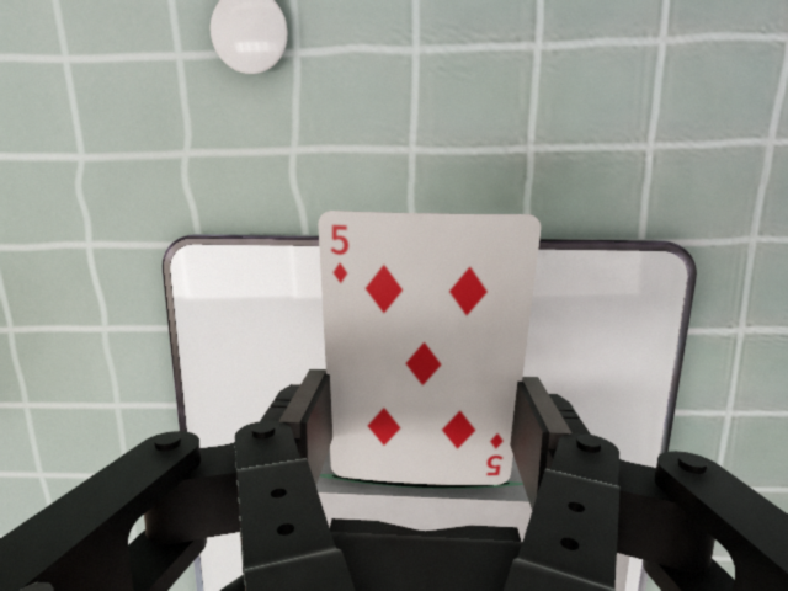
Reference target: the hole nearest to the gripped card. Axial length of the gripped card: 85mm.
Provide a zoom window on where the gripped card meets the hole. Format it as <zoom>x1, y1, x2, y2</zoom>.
<zoom>160, 120, 620, 580</zoom>
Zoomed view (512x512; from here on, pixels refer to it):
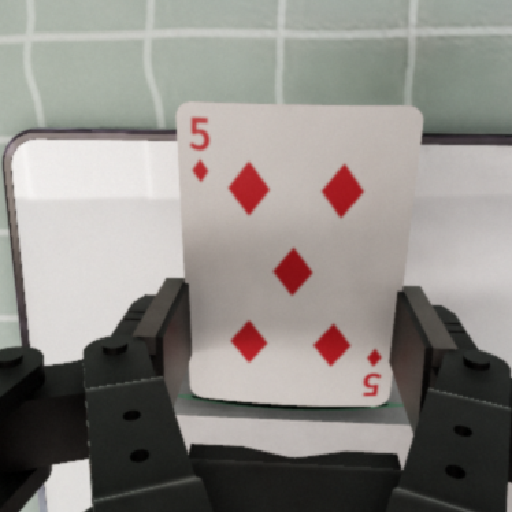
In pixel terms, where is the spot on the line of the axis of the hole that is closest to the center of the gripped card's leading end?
(289, 389)
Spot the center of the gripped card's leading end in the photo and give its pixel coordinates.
(288, 402)
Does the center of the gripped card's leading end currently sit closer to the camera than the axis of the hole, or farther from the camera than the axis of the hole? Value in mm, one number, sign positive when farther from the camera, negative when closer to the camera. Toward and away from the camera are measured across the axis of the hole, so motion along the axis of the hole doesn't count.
-6.4
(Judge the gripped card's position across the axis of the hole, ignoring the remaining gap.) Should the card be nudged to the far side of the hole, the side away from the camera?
Yes
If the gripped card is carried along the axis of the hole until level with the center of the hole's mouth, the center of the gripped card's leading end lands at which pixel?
(288, 417)
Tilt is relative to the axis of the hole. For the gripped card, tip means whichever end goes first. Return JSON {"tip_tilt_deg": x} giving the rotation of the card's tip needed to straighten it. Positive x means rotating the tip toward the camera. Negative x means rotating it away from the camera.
{"tip_tilt_deg": 9}
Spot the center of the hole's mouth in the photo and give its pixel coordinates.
(289, 404)
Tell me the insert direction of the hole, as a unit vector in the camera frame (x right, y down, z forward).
[-0.01, 0.97, 0.24]
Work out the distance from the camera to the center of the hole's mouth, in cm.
17.7 cm
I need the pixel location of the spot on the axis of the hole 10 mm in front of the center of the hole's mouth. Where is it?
(289, 373)
